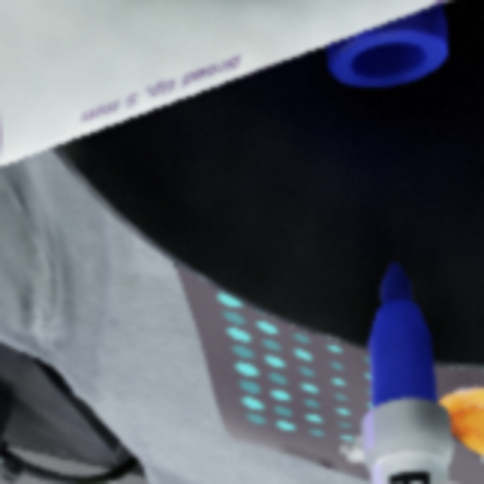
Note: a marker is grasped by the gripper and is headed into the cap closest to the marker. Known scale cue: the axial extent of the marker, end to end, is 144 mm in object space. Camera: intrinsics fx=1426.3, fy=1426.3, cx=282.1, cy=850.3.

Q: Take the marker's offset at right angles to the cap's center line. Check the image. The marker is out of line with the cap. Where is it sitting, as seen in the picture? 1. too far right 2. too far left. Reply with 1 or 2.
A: 2
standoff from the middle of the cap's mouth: 0.0262 m
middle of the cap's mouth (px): (388, 61)
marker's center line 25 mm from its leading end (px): (406, 435)

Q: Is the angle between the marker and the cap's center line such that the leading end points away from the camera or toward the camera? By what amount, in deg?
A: away, 17.8°

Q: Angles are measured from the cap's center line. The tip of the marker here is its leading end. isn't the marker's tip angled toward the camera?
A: no

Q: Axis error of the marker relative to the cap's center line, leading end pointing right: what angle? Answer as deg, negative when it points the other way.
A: 0.7
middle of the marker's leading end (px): (394, 266)
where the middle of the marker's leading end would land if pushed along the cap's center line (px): (376, 63)
